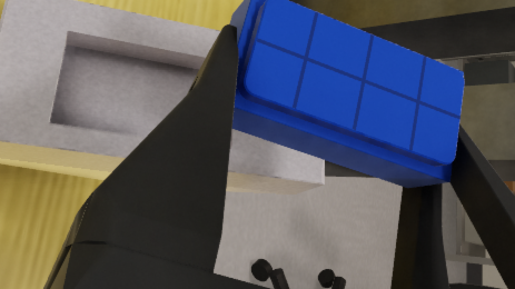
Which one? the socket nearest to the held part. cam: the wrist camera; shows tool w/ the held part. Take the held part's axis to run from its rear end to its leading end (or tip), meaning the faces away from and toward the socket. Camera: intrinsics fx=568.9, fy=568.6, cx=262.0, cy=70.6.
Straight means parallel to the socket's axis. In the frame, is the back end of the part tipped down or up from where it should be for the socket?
down
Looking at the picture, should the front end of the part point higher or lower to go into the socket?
lower
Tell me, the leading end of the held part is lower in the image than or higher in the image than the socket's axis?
Lower
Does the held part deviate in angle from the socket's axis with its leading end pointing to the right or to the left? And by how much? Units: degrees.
Right, 1°
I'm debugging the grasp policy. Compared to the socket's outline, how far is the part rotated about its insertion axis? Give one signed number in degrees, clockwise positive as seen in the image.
10°
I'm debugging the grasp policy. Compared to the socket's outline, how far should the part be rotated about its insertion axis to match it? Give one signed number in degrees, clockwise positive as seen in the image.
-10°
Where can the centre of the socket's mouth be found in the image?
[150, 91]
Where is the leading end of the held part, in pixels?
[321, 102]
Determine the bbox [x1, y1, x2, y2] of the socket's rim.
[48, 30, 238, 149]
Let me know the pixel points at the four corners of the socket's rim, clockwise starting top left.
[67, 30], [238, 63], [231, 149], [48, 122]
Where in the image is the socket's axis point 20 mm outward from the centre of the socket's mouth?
[160, 74]
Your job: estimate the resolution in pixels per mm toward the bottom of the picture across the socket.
2.5
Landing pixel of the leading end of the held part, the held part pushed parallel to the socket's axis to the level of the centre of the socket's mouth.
[241, 153]
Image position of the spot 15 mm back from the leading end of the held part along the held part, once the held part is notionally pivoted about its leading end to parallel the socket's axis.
[346, 86]
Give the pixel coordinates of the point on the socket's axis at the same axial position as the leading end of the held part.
[197, 13]
